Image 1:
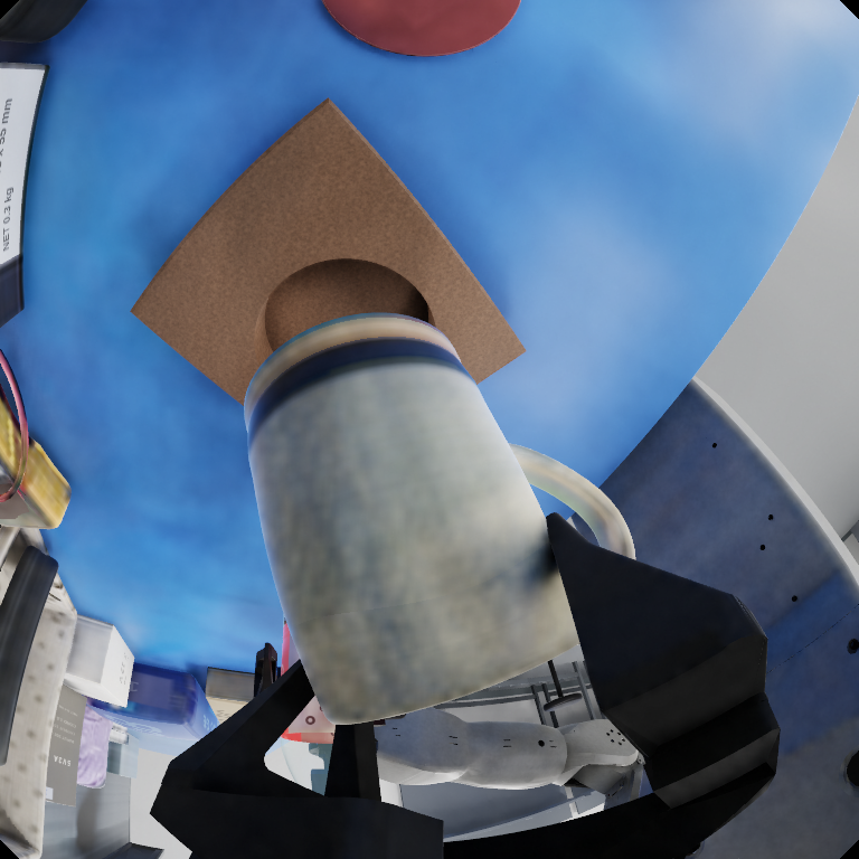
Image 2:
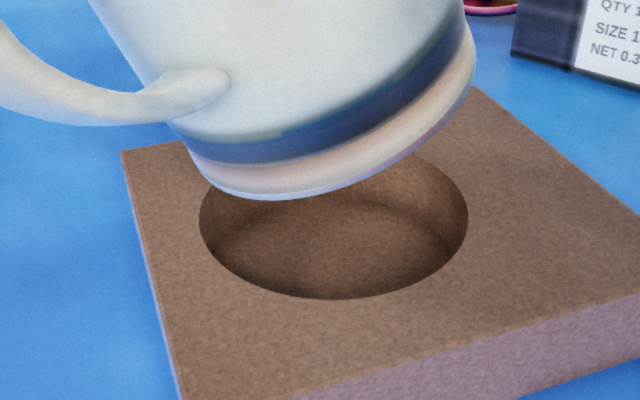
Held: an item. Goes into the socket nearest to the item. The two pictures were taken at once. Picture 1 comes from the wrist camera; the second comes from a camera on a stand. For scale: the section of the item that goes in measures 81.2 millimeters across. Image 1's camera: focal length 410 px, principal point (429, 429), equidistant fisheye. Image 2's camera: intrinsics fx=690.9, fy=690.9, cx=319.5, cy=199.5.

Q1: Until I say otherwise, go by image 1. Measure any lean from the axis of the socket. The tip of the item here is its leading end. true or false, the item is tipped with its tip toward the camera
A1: true
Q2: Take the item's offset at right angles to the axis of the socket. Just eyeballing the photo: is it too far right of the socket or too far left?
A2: It's too far right.
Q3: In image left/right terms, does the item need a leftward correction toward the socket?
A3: Yes
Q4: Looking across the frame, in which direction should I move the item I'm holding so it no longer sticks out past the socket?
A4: To the left.
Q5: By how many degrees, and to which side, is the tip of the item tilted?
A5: 14.1° to the left
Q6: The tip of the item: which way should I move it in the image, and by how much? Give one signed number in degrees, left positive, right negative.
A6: -14.1°
